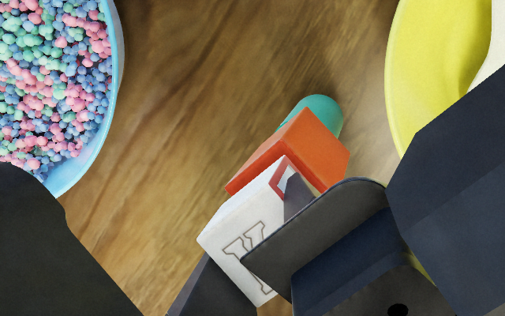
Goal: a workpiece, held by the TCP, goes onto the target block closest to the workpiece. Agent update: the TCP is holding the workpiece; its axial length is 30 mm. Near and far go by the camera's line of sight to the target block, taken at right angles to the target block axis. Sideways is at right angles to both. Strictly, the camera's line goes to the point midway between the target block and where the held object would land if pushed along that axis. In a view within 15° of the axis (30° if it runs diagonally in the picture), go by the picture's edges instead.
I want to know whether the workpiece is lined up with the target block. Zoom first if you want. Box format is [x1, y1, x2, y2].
[150, 86, 380, 316]
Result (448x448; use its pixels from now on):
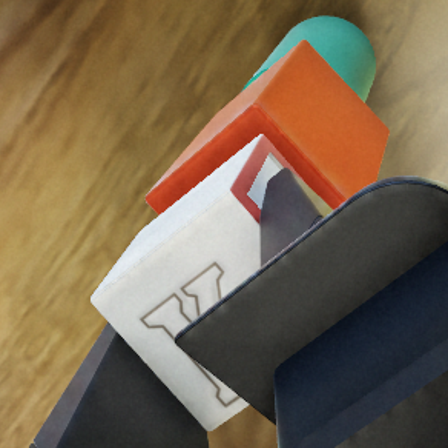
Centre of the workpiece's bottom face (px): (252,242)
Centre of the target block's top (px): (250,211)
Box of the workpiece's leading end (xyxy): [140, 131, 369, 347]
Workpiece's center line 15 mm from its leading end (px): (236,276)
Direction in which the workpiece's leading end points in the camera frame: [0.22, -0.28, 0.93]
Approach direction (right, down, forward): [0.25, -0.27, 0.93]
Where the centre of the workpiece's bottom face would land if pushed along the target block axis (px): (258,231)
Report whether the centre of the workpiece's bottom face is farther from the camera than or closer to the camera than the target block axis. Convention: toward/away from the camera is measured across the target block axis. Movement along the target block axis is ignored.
Farther
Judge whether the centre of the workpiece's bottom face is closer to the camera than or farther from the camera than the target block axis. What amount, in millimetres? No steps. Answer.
2.6 mm farther
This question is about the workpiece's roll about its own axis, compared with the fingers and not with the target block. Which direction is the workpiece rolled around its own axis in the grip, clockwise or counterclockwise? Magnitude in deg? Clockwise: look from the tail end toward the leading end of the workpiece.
1° clockwise
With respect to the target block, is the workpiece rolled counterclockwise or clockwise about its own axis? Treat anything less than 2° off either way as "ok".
ok
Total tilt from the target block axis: 1°
